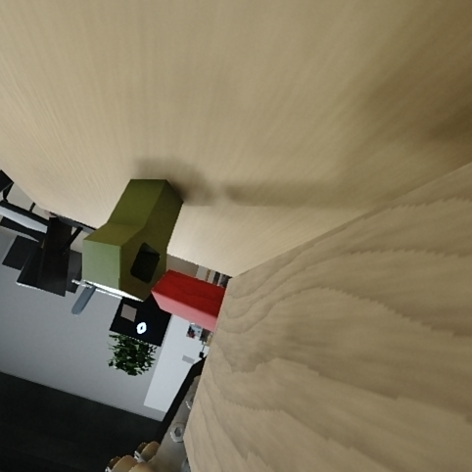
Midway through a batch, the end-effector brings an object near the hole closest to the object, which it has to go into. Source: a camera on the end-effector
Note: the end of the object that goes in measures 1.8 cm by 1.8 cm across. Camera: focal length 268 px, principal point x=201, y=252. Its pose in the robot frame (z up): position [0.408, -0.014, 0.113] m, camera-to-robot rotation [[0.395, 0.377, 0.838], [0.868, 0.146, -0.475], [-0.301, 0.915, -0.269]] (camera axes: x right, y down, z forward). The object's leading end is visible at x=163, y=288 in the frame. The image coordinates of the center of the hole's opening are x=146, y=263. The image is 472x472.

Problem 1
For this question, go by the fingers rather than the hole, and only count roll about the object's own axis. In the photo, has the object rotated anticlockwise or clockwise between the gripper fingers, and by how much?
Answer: It has rotated 10° clockwise between the fingers.
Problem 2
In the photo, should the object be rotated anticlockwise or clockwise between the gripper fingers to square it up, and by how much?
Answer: It should be rotated 10° anticlockwise between the fingers.
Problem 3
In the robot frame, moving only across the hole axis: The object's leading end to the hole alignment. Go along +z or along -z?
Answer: -z
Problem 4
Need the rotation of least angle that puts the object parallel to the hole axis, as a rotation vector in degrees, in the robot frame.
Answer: [-6, 0, -1]
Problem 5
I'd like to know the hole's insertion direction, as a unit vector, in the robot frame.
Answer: [0.00, -1.00, 0.00]
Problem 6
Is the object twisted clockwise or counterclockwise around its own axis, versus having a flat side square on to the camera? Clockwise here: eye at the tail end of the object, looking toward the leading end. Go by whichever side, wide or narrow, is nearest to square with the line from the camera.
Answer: Clockwise
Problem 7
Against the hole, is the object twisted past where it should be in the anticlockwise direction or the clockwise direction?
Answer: clockwise
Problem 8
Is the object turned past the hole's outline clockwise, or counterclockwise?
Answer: clockwise
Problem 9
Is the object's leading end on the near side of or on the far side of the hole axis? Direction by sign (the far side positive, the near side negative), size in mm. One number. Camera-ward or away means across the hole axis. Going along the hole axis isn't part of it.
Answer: 7
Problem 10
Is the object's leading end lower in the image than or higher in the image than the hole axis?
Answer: Lower
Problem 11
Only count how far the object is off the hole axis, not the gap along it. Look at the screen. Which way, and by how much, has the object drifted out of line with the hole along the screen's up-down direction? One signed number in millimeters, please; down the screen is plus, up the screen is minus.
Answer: +12 mm
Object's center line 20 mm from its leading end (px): x=191, y=299
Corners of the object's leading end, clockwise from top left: x=168, y=267, x=177, y=286, x=159, y=309, x=148, y=290
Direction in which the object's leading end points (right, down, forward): [-0.83, -0.23, 0.51]
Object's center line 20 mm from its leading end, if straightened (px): x=193, y=295
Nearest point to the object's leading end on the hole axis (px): x=162, y=267
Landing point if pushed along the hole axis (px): x=148, y=284
